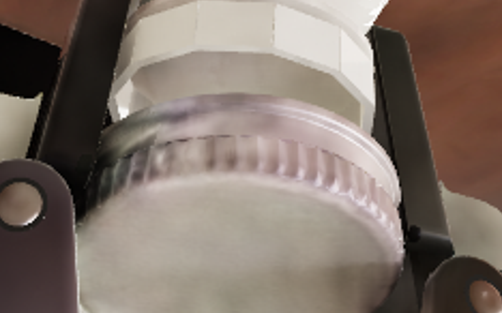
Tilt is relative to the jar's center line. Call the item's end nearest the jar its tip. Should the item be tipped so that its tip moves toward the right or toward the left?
Its tip should move toward the right.
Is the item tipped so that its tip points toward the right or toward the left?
Its tip points toward the left.
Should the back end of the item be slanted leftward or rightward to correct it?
It should be slanted leftward.
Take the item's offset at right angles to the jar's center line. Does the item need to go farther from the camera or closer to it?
Closer to the camera, by 2 mm.
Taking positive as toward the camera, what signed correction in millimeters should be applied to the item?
+2 mm
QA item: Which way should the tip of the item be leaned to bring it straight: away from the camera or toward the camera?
The tip should be leaned 9° toward the camera.
